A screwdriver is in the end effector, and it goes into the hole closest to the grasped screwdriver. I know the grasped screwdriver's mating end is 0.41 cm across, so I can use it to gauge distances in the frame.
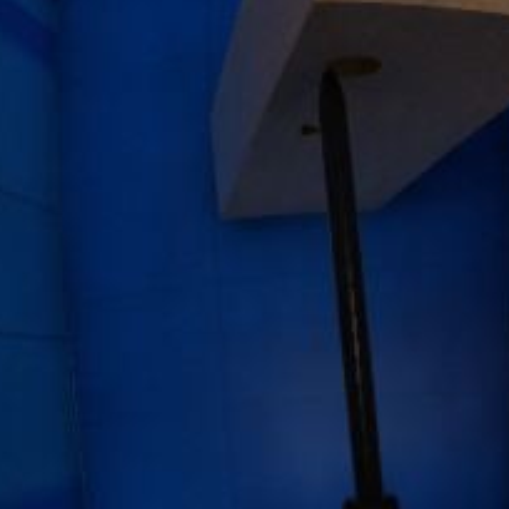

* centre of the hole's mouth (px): [352, 66]
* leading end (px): [328, 71]
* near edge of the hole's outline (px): [351, 56]
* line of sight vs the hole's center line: 67°
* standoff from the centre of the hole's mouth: 2.1 mm
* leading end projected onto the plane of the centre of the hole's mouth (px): [327, 58]
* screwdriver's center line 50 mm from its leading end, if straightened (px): [359, 399]
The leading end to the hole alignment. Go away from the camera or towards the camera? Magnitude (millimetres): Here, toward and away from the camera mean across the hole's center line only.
away, 4.0 mm
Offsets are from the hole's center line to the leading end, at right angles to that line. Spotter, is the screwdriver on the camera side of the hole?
Yes
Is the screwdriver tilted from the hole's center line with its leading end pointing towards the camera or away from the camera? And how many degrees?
towards, 2°
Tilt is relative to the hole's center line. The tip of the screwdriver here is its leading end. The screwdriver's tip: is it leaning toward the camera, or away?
toward
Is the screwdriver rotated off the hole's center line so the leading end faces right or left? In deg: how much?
0°
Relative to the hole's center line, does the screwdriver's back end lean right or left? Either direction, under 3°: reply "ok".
ok
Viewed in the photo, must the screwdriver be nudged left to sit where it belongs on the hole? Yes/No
No
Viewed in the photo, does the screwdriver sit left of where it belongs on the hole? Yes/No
Yes
